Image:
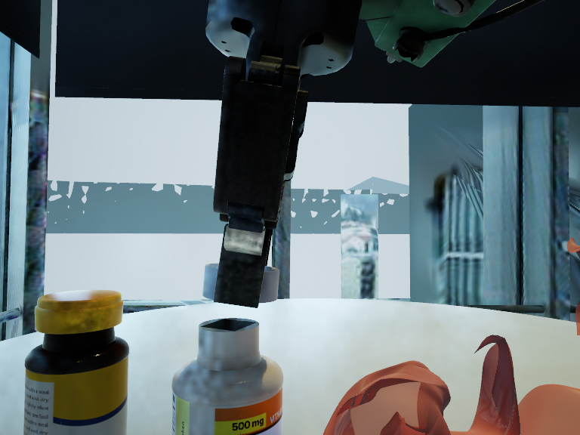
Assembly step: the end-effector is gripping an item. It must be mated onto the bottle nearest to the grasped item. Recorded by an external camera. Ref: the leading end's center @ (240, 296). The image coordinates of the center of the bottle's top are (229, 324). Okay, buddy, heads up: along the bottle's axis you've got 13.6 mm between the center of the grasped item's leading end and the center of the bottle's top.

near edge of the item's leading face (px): (240, 303)
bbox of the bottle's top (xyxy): [198, 317, 259, 332]
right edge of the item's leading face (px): (277, 298)
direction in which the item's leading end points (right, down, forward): [-0.07, 1.00, -0.04]
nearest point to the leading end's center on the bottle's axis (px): (229, 297)
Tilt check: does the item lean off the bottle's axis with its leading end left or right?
left
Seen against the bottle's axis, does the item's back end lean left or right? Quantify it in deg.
right, 4°
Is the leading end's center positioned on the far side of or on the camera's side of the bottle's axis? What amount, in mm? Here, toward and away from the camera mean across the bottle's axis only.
Hard to tell from this view: probably between 3.0 mm to the far side and 13.0 mm to the far side. A closer look or another angle would help.
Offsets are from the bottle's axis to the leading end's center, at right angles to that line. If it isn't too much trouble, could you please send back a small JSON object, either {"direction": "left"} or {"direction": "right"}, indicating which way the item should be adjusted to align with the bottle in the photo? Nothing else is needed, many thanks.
{"direction": "left"}
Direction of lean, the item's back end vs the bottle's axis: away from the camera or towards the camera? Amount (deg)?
towards, 1°
